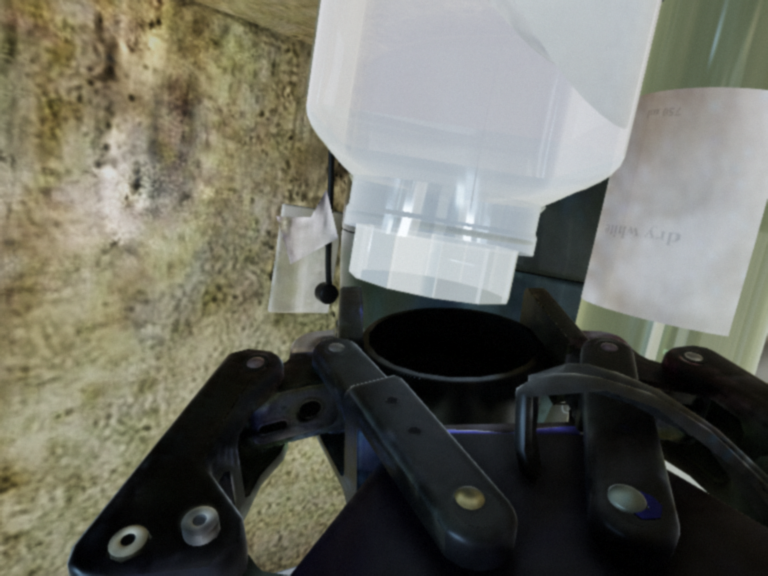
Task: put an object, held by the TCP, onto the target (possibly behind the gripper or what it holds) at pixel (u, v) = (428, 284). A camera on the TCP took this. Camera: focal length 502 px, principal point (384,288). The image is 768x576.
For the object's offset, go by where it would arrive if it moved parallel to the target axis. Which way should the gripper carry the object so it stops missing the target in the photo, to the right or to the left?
It should carry it to the left.
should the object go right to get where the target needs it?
no
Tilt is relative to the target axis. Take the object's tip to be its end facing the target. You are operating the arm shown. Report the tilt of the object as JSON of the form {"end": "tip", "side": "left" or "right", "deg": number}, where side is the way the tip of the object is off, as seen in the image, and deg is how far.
{"end": "tip", "side": "left", "deg": 8}
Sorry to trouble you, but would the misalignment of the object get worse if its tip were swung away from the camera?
No
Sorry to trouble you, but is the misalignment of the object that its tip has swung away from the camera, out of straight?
No
